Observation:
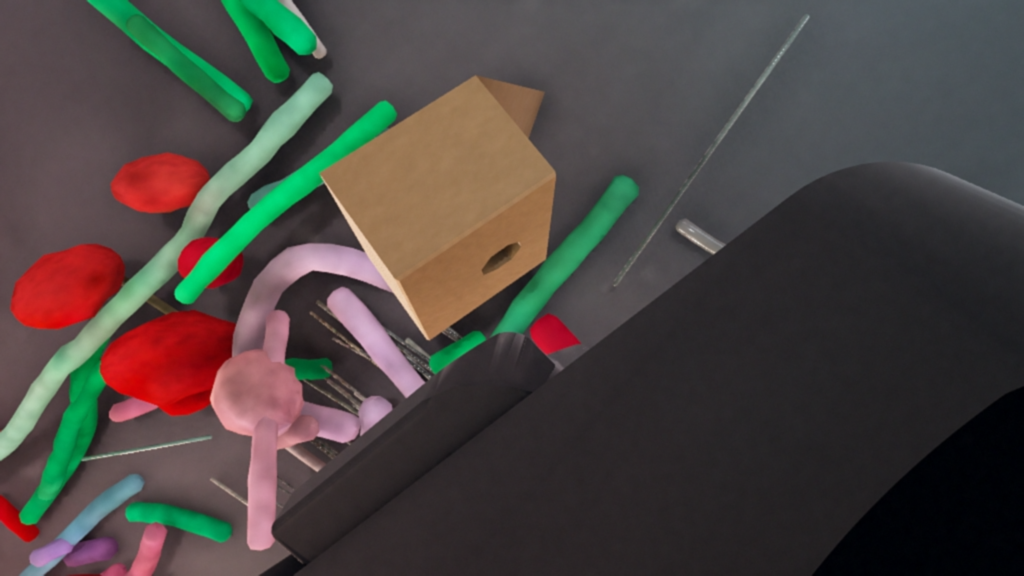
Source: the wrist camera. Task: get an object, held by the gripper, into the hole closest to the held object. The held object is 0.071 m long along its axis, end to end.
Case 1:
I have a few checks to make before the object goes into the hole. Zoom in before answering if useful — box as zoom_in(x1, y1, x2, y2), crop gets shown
zoom_in(450, 210, 600, 360)
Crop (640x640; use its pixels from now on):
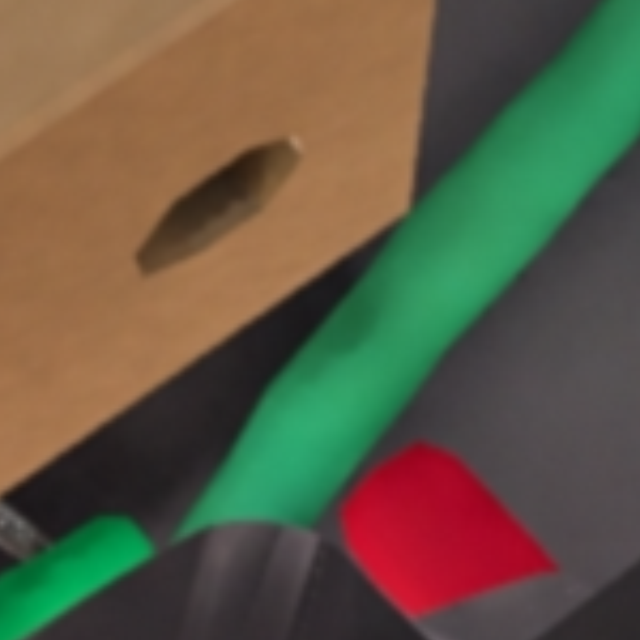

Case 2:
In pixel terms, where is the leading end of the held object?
[374, 468]

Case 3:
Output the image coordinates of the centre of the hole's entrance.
[219, 206]

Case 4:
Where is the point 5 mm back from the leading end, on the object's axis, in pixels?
[448, 563]

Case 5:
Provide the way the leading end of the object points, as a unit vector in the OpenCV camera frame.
[-0.61, -0.77, 0.21]

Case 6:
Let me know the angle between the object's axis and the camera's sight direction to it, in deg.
81°

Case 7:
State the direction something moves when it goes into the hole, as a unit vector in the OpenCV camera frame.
[-0.59, -0.77, 0.25]

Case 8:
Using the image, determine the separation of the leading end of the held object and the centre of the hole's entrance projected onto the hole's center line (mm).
14.4 mm

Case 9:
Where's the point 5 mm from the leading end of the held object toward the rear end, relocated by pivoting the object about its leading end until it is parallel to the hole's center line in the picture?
[447, 564]

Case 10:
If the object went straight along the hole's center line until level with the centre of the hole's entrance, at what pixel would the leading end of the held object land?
[171, 205]

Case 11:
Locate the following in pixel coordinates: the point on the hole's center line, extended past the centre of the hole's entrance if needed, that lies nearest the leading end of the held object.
[415, 461]

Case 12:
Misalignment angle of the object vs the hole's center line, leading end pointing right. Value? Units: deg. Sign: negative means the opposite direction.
-1

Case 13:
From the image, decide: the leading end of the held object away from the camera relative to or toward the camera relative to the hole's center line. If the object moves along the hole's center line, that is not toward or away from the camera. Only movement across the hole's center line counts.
Toward

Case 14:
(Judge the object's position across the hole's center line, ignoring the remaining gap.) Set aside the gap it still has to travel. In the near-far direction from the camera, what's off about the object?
It's too near the camera.
